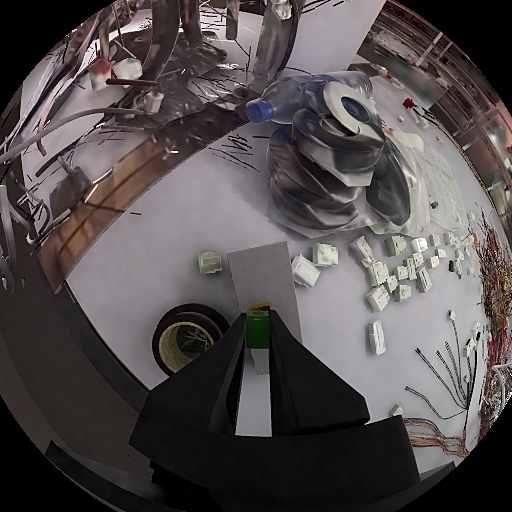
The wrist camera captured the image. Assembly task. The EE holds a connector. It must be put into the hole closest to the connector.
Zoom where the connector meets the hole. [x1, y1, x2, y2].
[190, 260, 290, 360]
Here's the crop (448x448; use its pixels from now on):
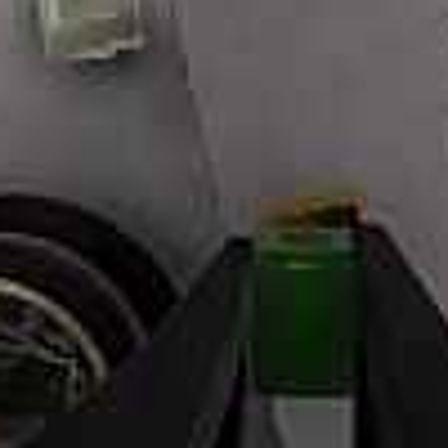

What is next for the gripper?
Tilt the connector's rear end 3° right, pivoting on its leading end. Roll it 11° counterclockwise, as seen from its rear end. Move the connector 3.2 mm right and 2.6 mm away from the camera. Then push it straight in.

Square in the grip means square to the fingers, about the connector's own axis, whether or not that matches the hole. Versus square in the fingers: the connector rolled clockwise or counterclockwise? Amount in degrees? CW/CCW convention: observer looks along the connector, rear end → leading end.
1° counterclockwise

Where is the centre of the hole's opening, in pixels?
x=324, y=277

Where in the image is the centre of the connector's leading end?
x=303, y=295

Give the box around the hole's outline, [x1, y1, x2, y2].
[267, 203, 388, 347]

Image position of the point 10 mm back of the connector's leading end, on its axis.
x=301, y=332

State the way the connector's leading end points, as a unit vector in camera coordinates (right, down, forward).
[0.03, -0.14, 0.99]

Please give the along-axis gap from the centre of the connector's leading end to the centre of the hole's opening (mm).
9.4

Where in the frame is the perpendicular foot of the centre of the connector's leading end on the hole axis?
x=329, y=309

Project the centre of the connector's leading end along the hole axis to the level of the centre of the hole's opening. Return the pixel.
x=300, y=264

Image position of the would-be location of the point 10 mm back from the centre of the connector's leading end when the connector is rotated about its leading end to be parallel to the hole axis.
x=306, y=333
